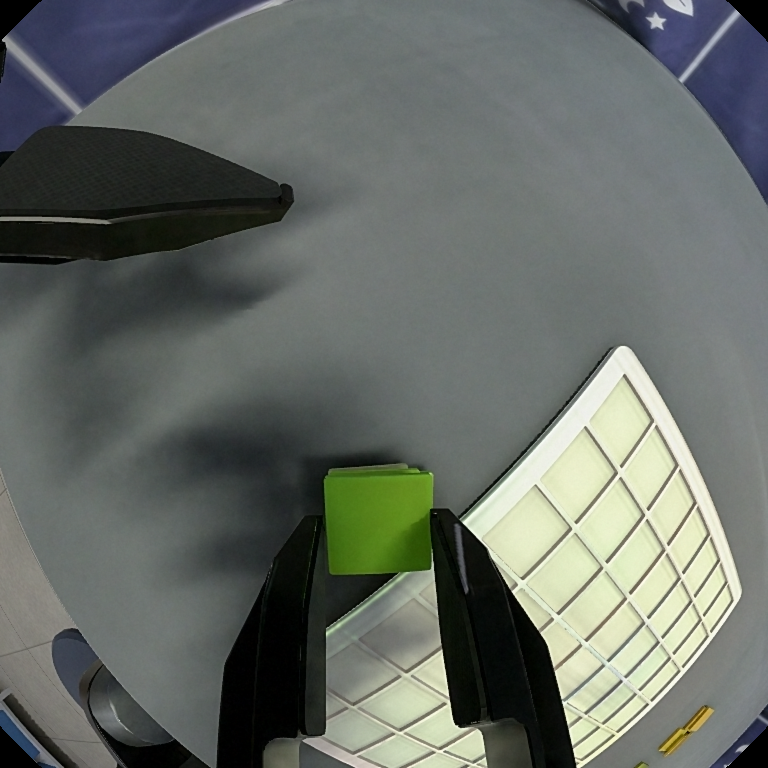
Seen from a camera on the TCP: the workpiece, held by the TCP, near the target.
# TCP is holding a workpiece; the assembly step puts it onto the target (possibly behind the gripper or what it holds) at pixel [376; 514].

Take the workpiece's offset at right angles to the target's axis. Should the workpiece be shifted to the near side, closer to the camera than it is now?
No
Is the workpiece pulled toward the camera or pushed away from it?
pulled
